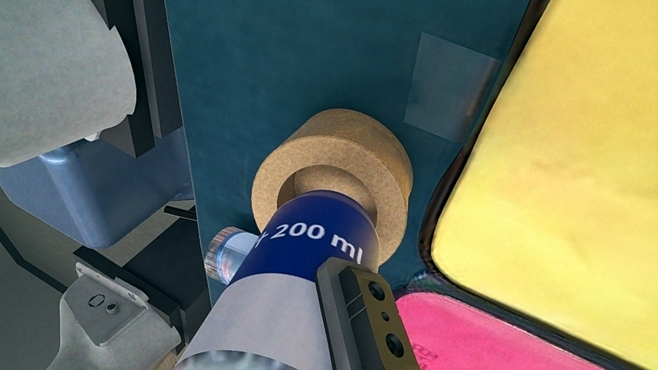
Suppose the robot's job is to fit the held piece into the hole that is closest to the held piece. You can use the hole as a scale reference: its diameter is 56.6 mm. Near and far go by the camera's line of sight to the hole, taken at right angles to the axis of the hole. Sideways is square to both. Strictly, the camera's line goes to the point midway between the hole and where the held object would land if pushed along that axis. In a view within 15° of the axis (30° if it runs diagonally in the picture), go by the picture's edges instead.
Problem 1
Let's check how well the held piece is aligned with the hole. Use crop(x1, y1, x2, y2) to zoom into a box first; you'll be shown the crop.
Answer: crop(150, 20, 500, 370)
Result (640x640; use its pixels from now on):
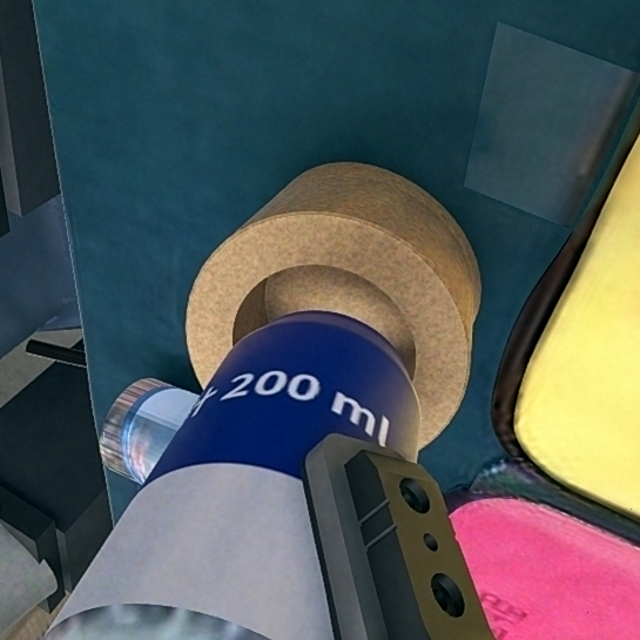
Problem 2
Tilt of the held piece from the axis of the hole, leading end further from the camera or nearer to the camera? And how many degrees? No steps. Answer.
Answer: 2° nearer
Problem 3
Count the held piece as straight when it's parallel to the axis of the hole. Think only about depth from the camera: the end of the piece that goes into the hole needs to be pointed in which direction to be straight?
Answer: Away from the camera
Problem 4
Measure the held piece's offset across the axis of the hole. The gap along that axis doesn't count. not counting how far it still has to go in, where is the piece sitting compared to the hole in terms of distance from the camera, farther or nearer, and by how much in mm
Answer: farther, 1.2 mm
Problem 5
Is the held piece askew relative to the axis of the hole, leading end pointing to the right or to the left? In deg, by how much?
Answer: 2° left
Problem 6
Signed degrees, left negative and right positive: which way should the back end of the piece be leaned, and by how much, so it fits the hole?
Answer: -2°
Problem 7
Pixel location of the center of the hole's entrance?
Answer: [321, 353]
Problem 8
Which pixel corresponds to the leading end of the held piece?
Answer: [324, 387]
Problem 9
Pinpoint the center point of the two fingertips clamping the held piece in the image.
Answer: [262, 549]
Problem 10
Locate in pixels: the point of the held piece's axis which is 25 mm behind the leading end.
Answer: [303, 443]
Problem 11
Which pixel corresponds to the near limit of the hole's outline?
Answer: [357, 274]
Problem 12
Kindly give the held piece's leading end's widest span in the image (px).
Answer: 174
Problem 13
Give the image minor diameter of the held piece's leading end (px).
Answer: 141
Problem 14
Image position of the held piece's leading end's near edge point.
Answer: [356, 319]
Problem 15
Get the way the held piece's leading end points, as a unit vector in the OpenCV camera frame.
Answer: [0.20, -0.44, 0.87]
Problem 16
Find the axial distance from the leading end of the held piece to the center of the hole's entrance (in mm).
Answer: 14.4
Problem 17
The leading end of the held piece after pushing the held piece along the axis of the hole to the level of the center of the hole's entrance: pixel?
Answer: [335, 363]
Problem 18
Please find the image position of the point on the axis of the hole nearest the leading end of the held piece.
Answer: [309, 377]
